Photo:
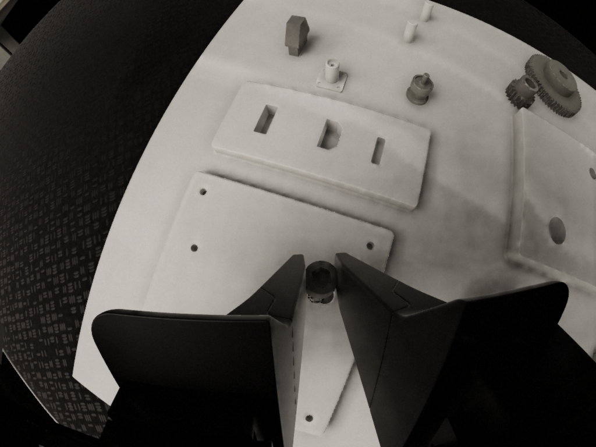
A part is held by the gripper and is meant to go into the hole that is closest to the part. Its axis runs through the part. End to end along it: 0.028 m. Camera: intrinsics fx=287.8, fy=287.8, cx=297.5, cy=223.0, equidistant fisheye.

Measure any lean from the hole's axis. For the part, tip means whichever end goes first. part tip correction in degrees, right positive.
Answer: 4
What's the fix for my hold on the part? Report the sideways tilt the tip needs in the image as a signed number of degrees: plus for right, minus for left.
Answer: 4°
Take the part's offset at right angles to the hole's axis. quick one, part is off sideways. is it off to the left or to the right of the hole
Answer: to the left
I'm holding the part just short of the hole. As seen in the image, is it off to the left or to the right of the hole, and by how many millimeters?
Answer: To the left, 4 mm
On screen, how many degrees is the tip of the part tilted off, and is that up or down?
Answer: 14°, down
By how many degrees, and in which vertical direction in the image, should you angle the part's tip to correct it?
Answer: 14° up
